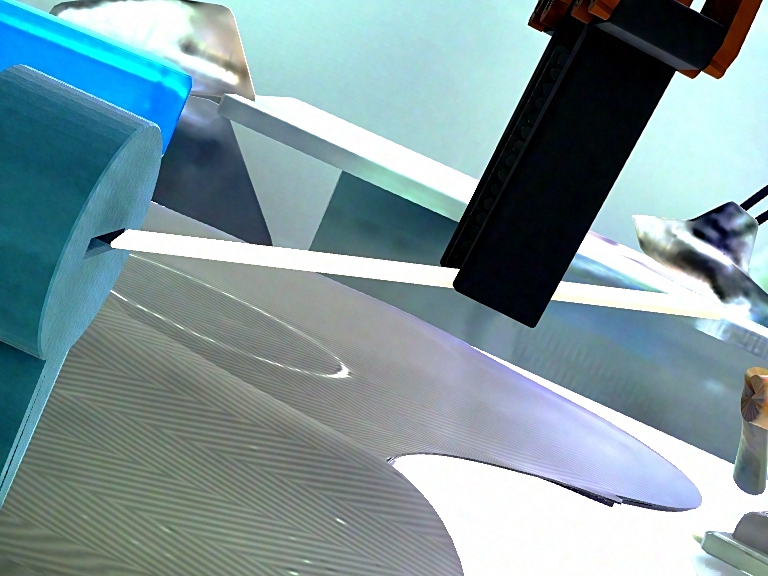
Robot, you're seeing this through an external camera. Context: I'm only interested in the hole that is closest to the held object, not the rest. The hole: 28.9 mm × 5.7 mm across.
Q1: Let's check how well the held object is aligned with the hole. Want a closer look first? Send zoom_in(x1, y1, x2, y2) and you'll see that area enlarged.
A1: zoom_in(10, 110, 460, 560)
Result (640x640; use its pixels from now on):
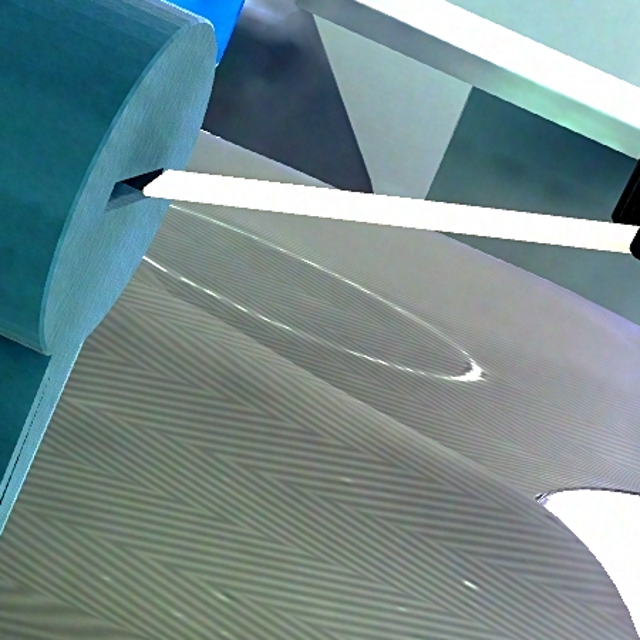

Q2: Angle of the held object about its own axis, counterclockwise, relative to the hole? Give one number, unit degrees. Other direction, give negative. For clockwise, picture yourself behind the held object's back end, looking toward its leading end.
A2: -1

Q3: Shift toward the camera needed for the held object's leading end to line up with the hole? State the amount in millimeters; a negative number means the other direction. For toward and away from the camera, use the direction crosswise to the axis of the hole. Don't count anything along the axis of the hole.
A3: -4.4

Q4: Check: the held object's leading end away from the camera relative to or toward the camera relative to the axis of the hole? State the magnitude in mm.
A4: Toward, 4.4 mm

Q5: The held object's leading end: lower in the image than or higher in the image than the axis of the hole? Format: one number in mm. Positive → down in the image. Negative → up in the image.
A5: -2.6

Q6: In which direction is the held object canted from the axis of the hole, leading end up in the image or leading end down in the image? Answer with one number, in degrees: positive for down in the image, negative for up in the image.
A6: 18

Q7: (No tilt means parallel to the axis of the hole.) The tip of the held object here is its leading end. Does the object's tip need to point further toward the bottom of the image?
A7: No

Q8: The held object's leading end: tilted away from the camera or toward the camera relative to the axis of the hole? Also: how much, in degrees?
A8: Toward, 4°

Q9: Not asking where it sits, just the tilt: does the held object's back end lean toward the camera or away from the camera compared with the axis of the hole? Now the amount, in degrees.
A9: Away, 4°

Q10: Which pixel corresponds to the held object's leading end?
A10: [154, 181]

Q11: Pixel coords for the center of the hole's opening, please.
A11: [134, 189]

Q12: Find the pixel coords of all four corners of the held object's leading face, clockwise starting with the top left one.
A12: [143, 185], [166, 169], [165, 178], [142, 195]

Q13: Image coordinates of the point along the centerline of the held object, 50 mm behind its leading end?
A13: [445, 216]

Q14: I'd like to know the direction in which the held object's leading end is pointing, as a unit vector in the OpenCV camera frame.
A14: [-0.99, -0.12, -0.07]

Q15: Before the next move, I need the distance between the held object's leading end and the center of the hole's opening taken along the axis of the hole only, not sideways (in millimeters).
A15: 3.6 mm

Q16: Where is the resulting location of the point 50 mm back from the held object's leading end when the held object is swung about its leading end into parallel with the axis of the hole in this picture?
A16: [421, 302]

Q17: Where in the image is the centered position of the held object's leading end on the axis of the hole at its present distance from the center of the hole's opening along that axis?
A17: [153, 198]
